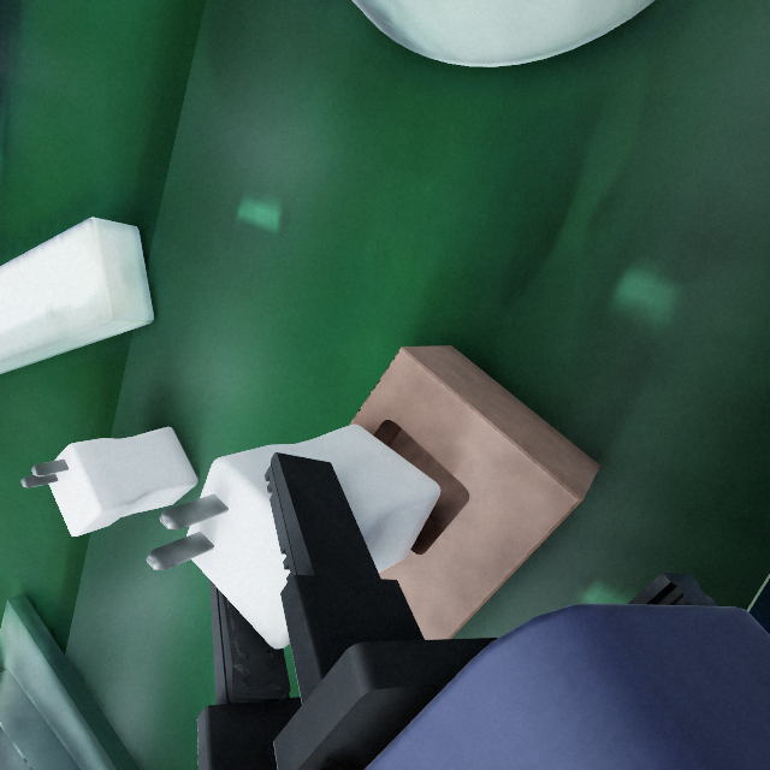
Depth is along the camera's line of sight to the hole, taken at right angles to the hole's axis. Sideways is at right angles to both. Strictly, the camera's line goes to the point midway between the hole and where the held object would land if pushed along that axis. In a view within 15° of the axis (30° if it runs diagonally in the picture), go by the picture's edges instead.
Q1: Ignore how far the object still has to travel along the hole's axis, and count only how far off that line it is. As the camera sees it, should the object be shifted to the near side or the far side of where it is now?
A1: the near side

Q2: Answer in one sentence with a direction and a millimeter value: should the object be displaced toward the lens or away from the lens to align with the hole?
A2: It should be displaced 3.4 mm toward the lens.

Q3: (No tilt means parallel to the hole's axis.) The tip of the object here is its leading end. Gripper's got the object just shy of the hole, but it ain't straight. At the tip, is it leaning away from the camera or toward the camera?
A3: Toward

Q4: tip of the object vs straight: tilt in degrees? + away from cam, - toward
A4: -3.2°

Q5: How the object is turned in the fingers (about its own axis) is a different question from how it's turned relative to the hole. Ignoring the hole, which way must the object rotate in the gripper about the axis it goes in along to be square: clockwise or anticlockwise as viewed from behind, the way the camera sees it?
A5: clockwise

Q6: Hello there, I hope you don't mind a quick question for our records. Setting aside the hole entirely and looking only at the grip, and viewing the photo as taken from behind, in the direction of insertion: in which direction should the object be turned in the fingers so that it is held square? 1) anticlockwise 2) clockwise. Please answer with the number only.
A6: 2

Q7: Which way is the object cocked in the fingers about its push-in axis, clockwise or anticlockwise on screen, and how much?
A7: anticlockwise, 7.9°

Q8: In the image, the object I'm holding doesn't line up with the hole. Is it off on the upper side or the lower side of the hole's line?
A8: upper

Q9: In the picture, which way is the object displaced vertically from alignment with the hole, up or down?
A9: Up

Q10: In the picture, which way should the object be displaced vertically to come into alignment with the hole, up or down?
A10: Down

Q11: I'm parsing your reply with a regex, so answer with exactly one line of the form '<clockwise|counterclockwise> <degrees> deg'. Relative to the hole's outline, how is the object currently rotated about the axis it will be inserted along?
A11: counterclockwise 8.7 deg
